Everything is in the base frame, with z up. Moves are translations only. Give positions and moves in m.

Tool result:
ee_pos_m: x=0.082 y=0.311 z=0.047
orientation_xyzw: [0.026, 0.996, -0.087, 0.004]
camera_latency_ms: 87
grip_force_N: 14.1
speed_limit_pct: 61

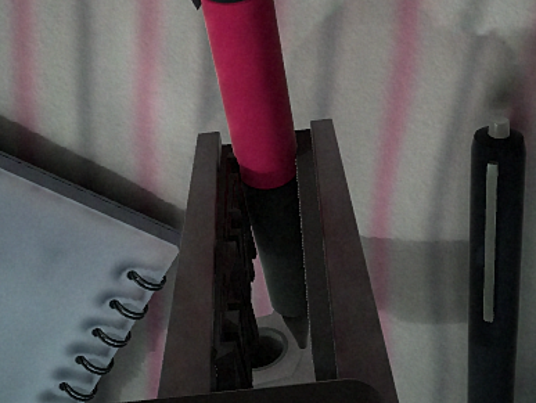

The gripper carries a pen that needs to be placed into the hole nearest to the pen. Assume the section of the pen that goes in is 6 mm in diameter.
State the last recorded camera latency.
87 ms
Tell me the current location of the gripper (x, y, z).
x=0.082 y=0.311 z=0.047
